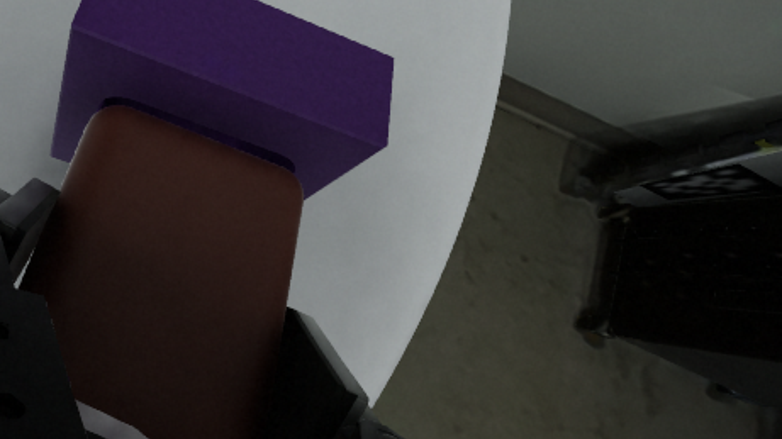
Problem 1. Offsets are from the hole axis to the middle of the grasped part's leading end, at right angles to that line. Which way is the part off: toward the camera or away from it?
Toward the camera, 12.1 mm.

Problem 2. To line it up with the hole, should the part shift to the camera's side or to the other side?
the other side

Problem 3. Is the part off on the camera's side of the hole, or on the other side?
the camera's side

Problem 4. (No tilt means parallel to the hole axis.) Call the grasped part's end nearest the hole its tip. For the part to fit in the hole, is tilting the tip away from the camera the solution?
No

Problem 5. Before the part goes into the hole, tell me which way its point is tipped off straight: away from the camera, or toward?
Away

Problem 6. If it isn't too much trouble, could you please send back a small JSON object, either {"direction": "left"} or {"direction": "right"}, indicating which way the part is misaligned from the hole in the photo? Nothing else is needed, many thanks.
{"direction": "right"}

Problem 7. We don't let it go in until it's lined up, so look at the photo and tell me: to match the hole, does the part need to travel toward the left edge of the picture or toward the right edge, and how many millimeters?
Toward the left edge, 1.2 mm

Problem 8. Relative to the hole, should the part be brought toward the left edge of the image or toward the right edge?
It should be brought toward the left edge.
